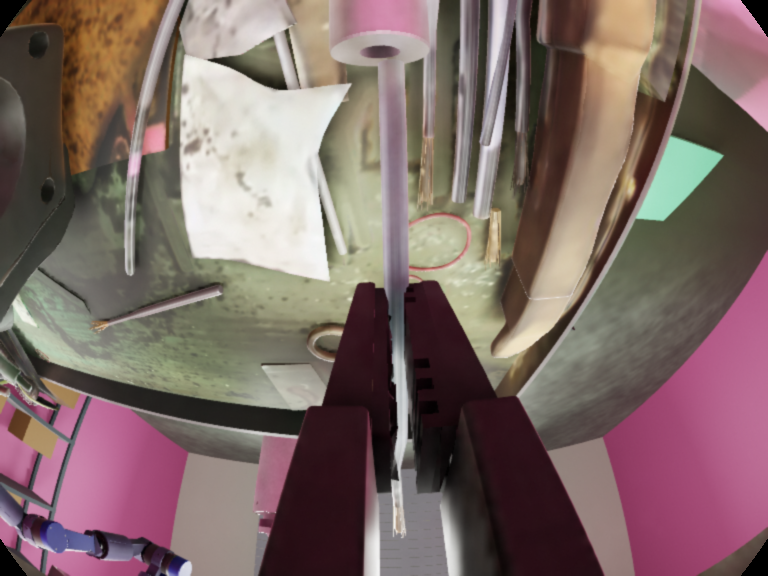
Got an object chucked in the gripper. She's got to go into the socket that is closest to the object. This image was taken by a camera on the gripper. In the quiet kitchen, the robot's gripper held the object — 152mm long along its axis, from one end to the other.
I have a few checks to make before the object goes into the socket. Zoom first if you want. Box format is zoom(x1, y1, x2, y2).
zoom(310, 10, 490, 190)
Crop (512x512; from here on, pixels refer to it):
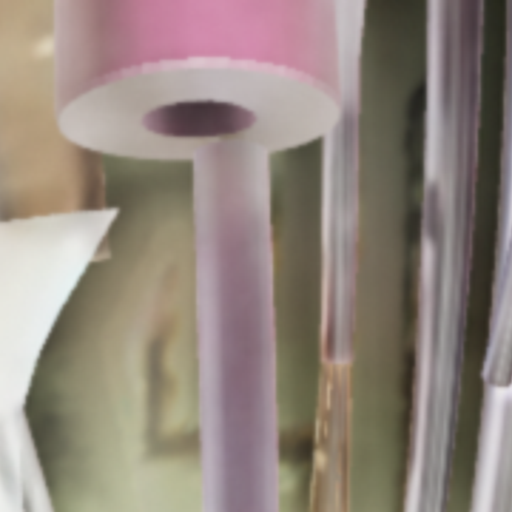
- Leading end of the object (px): (230, 151)
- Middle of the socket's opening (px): (198, 120)
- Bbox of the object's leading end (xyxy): [193, 140, 267, 163]
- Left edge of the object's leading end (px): (193, 153)
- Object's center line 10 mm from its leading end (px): (236, 292)
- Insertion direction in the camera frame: [-0.03, -0.93, -0.38]
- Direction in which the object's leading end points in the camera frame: [-0.03, -0.93, -0.36]
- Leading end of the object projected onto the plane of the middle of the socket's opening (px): (229, 127)
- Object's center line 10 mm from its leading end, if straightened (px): (235, 292)

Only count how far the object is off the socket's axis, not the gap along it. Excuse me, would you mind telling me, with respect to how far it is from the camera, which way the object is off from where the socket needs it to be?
Too far from the camera

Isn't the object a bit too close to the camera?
No

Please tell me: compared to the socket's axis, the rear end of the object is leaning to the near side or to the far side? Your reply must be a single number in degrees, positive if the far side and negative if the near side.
-1.2
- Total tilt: 1.2°
